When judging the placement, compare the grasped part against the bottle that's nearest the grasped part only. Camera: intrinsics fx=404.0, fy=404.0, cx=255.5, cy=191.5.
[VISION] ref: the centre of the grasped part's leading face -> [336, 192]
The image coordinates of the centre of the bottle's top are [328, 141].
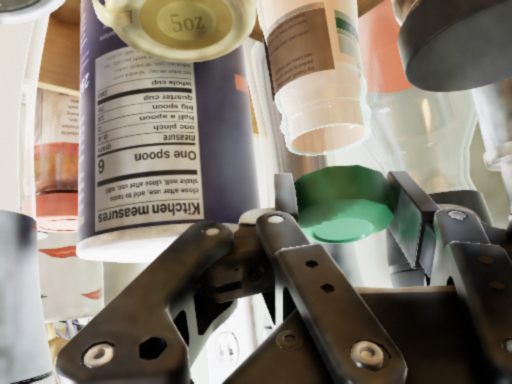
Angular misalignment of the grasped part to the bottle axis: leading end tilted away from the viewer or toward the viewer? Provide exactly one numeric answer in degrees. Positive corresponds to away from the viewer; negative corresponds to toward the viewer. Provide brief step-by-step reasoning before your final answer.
If it were straight, the grasped part would be seen about 77° from end-on
It's seen about 61° from end-on
Its rear end leans 77 - 61 = 16° toward the viewer, so its leading end points away from the viewer
Final answer: 16
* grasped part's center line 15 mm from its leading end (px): [341, 225]
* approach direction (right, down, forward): [-0.10, -0.96, 0.25]
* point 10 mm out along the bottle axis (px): [331, 164]
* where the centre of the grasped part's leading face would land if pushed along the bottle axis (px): [329, 143]
